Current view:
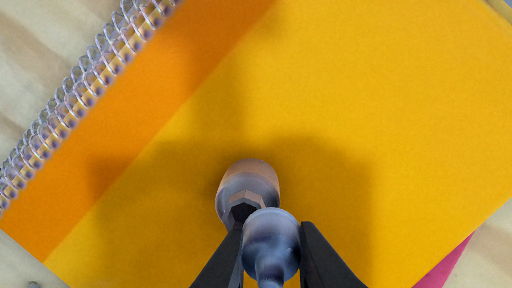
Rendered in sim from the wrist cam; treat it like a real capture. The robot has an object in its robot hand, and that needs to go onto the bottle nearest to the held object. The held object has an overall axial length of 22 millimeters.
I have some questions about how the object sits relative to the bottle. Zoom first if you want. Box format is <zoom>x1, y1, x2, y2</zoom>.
<zoom>200, 118, 370, 288</zoom>
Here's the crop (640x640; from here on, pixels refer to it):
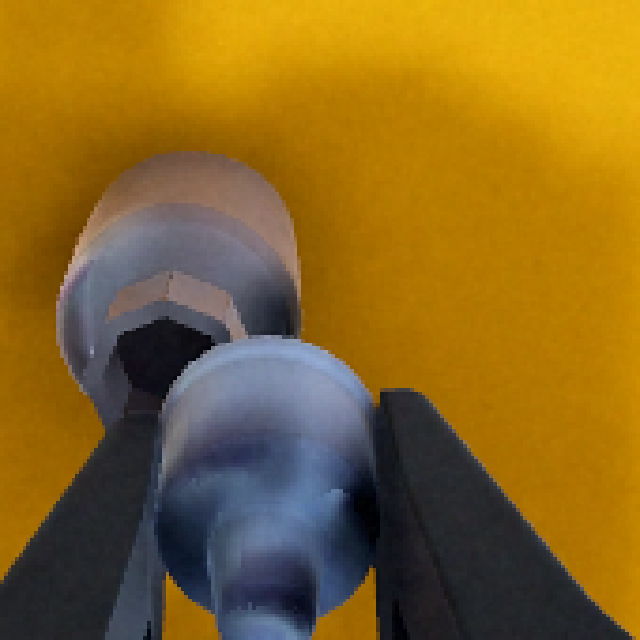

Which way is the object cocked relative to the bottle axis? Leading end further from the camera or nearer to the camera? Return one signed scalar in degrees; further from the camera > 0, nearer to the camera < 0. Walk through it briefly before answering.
If it were straight, the object would be seen about 22° from end-on
It's seen about 33° from end-on
Its back end leans 33 - 22 = 11° further from the camera, so its leading end points nearer to the camera
So: -11

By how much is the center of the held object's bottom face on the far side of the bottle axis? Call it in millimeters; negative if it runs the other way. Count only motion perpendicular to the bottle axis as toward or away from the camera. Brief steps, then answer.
Leading end at (271, 432), bottle at (165, 378)
Gap along the axis ≈ 3.1 mm
Pushed straight on, it lands at (271, 417)
Its miss has a component of 24.6 px further from the camera
Scale that way ≈ 12.37 px/mm
Offset = 24.6 / 12.37 = 2.0 mm
So: 2.0

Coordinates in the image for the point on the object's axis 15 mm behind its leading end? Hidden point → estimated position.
(268, 560)

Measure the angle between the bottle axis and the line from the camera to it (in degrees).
20

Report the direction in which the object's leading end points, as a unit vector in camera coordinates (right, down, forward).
[0.05, -0.35, 0.93]
